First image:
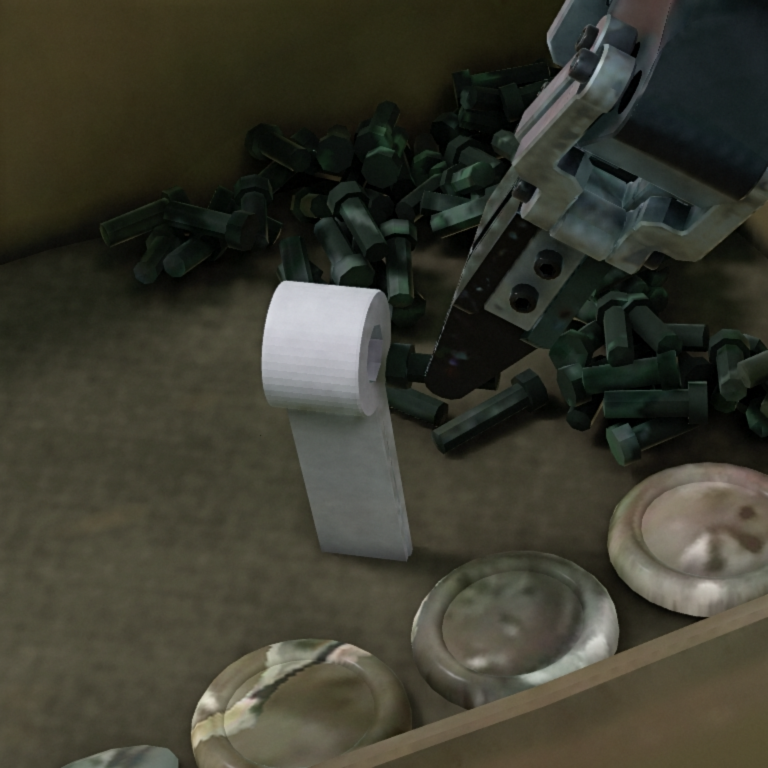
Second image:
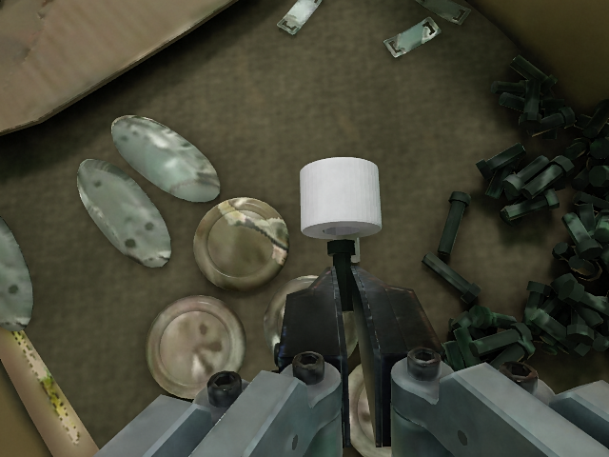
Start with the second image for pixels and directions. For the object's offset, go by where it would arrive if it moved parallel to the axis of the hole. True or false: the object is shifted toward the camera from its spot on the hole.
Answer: False
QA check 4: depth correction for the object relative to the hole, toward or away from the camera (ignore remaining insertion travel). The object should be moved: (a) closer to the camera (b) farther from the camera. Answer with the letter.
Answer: a
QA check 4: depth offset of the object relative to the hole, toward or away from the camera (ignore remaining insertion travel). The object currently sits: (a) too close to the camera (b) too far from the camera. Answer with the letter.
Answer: b
